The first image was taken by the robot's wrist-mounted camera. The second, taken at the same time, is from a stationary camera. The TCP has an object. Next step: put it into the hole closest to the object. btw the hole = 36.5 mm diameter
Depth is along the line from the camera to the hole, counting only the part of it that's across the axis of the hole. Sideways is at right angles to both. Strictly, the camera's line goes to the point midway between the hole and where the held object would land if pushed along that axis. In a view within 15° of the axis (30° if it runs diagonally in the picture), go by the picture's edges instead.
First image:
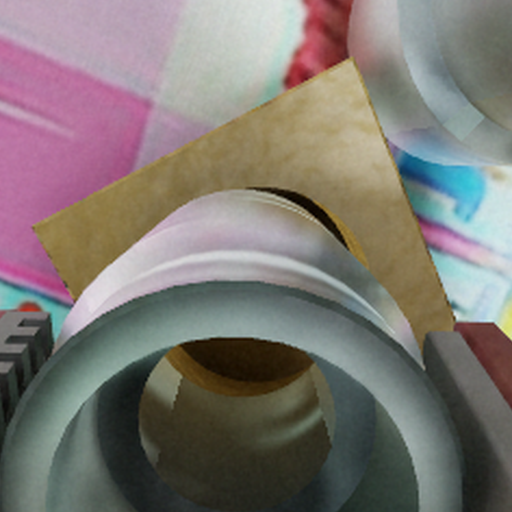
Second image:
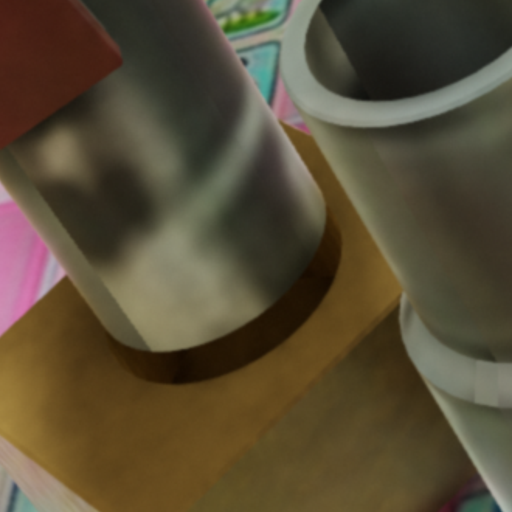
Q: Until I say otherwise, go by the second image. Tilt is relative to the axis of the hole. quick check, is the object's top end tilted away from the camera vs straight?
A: yes

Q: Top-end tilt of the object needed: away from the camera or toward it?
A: The top end needs tilting 2° toward the camera.

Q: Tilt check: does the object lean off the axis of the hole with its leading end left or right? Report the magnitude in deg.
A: 0°

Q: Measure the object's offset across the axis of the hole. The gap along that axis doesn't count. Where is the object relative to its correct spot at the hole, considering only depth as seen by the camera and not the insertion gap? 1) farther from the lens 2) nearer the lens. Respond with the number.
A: 1

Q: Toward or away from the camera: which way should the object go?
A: Toward the camera
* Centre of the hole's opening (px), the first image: (262, 306)
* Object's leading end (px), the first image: (241, 307)
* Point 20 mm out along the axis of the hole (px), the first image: (269, 332)
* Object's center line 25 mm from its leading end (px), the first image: (240, 346)
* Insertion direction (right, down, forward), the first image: [-0.05, -0.35, 0.94]
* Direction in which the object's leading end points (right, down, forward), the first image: [-0.01, -0.36, 0.93]
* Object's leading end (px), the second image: (210, 255)
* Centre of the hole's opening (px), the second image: (221, 283)
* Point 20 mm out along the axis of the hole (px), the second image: (157, 184)
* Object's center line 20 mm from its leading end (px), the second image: (143, 154)
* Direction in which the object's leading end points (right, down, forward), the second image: [0.45, 0.67, 0.59]
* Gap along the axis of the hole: 2.6 mm
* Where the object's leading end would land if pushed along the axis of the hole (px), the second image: (218, 267)
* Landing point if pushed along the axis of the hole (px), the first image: (241, 305)
